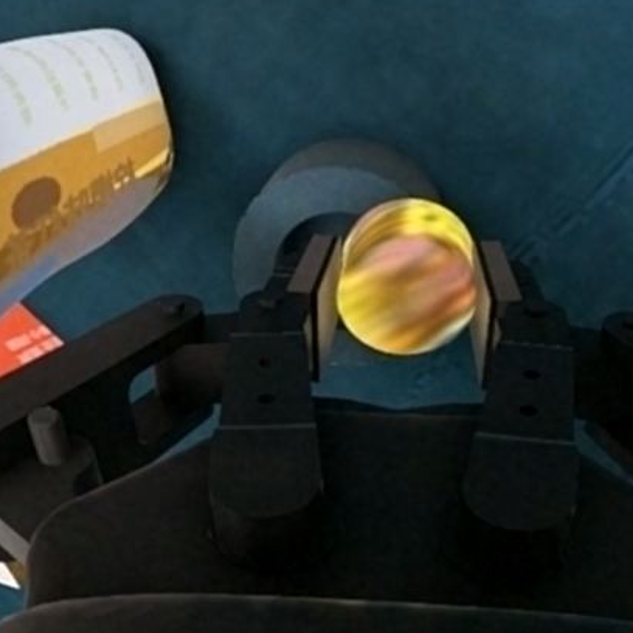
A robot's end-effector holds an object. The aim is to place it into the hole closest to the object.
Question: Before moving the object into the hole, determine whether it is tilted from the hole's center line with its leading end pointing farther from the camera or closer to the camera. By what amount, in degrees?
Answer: Closer, 5 degrees
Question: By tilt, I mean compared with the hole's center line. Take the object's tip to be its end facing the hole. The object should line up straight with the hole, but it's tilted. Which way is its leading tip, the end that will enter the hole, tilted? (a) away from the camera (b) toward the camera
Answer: b
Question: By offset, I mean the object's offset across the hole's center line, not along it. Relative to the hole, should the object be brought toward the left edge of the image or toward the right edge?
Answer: It should be brought toward the left edge.
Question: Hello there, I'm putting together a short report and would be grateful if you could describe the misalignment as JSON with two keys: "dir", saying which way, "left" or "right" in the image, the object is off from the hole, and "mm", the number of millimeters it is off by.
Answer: {"dir": "right", "mm": 18.4}
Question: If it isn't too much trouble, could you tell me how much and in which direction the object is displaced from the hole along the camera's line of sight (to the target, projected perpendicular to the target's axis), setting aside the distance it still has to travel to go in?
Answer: 14.8 mm toward the camera
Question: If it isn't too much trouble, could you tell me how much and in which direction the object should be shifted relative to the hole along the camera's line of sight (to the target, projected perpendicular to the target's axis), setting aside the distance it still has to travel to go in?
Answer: 14.8 mm away from the camera
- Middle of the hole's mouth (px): (338, 273)
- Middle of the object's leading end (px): (407, 257)
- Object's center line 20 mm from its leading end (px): (405, 296)
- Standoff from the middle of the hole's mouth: 13.1 mm
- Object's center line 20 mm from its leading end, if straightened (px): (406, 290)
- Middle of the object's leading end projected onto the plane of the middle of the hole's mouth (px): (408, 238)
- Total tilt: 5 degrees
